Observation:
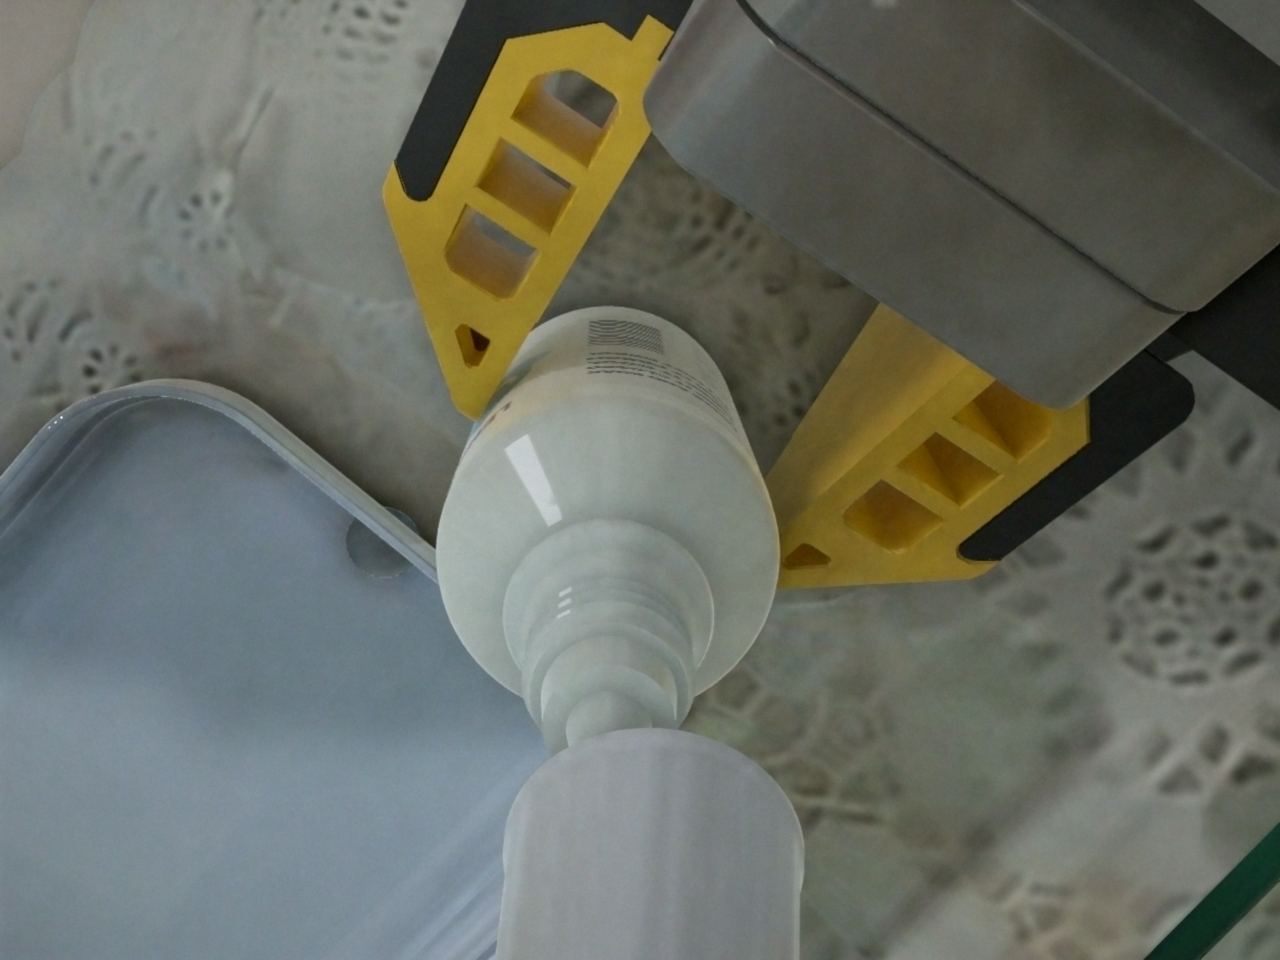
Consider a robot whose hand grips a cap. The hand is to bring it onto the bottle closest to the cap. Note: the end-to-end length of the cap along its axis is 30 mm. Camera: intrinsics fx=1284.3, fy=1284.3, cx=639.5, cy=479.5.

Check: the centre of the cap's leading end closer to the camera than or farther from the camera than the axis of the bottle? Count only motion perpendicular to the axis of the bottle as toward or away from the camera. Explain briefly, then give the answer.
Leading end at [653, 849], bottle at [609, 760]
Gap along the axis ≈ 11.4 mm
Pushed straight on, it lands at [650, 779]
Its miss has a component of 19.6 px farther from the camera
Scale that way ≈ 9.76 px/mm
Offset = 19.6 / 9.76 = 2.0 mm
Final answer: Farther
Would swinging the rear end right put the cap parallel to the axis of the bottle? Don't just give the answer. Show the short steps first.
Leading end at [653, 849]
10 mm back along its center line: [648, 936]
If it were straight, that would be at [656, 924]
The difference has a component of 8.4 px left
At about 13.21 px/mm, that's 8.4 / 13.21 = 0.6 mm
Its rear end leans asin(0.6 / 10) = 3° that way, so its leading end points right
Final answer: Yes
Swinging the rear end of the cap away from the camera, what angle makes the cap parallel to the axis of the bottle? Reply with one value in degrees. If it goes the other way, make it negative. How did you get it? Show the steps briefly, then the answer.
Leading end at [653, 849]
10 mm back along its center line: [648, 936]
If it were straight, that would be at [656, 924]
The difference has a component of 11.9 px farther from the camera
At about 11.28 px/mm, that's 11.9 / 11.28 = 1.1 mm
Its rear end leans asin(1.1 / 10) = 6° that way, so its leading end points closer to the camera
Final answer: -6
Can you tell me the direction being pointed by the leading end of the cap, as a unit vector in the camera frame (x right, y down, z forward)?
[0.05, -0.39, 0.92]
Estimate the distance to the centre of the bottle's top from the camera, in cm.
12.0 cm
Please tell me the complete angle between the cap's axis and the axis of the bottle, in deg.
7 degrees
